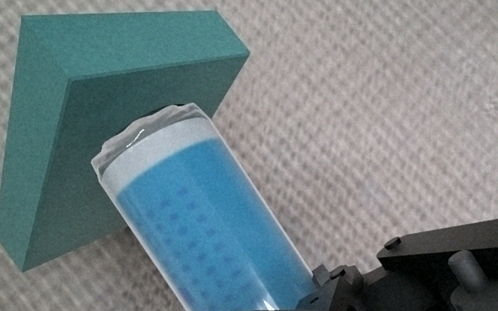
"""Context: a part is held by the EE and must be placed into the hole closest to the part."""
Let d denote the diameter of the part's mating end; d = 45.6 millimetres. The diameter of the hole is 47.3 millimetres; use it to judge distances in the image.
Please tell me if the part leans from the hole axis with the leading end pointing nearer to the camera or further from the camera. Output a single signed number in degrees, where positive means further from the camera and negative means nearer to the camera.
-8
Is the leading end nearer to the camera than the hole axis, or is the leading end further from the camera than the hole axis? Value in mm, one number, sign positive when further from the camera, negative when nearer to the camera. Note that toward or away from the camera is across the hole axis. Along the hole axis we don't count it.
-25.5
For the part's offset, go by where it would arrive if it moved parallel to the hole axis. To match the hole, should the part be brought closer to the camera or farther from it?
Farther
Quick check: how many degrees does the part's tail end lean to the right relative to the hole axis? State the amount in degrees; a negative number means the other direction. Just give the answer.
-4
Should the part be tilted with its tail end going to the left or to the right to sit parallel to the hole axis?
right
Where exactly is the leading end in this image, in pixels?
(147, 135)
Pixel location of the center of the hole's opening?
(150, 142)
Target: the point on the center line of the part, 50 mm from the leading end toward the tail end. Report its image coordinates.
(222, 248)
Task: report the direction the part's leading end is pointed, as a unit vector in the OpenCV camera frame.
[-0.55, -0.84, -0.04]
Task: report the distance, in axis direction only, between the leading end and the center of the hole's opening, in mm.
8.6 mm
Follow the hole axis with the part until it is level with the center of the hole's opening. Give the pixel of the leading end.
(133, 118)
